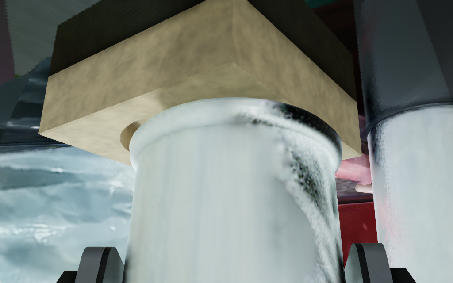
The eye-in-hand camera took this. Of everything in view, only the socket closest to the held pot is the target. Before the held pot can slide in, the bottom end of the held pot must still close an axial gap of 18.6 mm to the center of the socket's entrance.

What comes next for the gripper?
Tilt the held pot's rear end 6.6 deg away from the camera, pivoting on its leading end. Move the held pot 12.5 mm left and 44.0 mm away from the camera. Then guide it straight in.

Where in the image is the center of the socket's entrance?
(200, 144)

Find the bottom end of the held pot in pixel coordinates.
(235, 151)

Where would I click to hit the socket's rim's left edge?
(120, 142)

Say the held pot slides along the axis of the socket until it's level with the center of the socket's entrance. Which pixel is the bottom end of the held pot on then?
(235, 98)

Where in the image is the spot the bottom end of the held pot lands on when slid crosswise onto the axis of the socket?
(198, 188)

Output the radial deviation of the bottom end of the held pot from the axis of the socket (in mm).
45.7 mm
